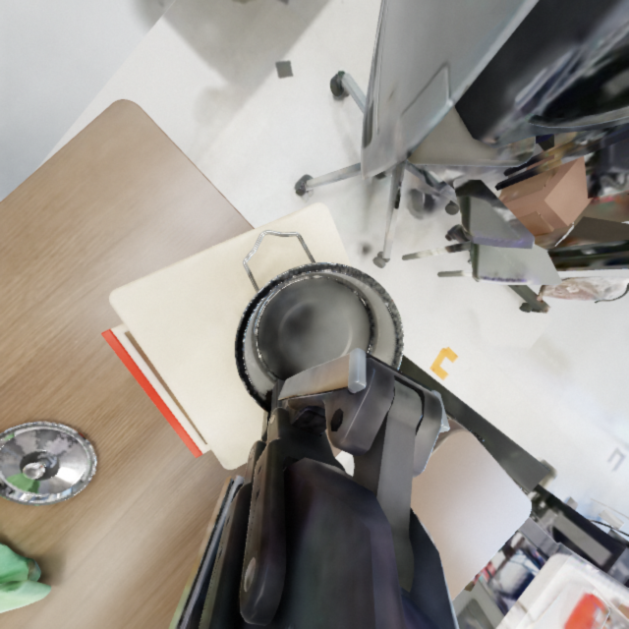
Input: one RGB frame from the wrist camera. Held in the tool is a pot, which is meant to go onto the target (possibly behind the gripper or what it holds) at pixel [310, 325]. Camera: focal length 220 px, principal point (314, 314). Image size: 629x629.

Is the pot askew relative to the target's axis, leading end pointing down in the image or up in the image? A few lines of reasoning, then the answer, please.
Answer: Leading end at (315, 335)
30 mm back along its center line: (323, 349)
If it were straight, that would be at (326, 347)
The difference has a component of 1.9 px down in the image
At about 1.66 px/mm, that's 1.9 / 1.66 = 1.1 mm
Its back end leans asin(1.1 / 30) = 2° that way, so its leading end points up in the image
Answer: Up
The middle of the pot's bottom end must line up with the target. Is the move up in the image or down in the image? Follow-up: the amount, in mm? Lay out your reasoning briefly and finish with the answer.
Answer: Leading end at (315, 335), target at (310, 325)
Gap along the axis ≈ 3.1 mm
Pushed straight on, it lands at (315, 334)
Its miss has a component of 9.6 px down in the image
Scale that way ≈ 1.35 px/mm
Offset = 9.6 / 1.35 = 7.1 mm
Answer: Up, 7.1 mm
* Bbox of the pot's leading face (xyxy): [254, 274, 372, 390]
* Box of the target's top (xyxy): [195, 197, 399, 436]
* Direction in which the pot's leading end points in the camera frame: [-0.15, -0.18, 0.97]
